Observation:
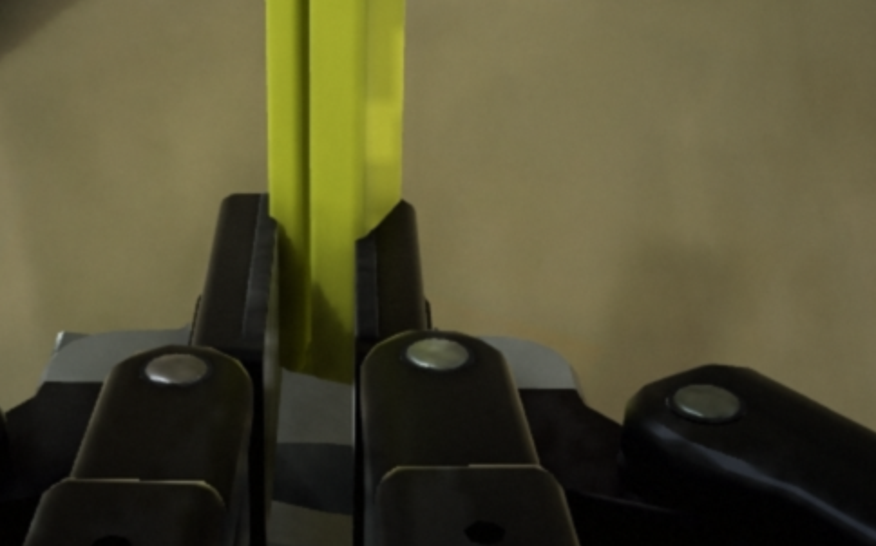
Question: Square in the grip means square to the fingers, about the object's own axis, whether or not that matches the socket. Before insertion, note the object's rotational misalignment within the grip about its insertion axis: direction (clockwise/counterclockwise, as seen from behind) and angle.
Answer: Clockwise, 20°
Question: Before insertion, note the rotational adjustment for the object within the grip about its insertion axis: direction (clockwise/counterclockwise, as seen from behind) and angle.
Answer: Counterclockwise, 20°
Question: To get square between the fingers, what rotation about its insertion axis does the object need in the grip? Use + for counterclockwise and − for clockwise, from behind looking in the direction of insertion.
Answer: 20°
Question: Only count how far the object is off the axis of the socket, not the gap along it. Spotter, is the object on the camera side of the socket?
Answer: No
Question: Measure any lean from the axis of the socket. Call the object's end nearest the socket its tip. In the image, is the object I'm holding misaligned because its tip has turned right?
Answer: Yes
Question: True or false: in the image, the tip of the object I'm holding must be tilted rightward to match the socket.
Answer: False
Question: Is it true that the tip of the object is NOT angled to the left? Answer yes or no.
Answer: yes
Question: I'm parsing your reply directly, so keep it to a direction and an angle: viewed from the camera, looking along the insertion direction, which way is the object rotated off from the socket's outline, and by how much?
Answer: clockwise 21°
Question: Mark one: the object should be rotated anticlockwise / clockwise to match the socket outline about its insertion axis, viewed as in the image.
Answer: anticlockwise
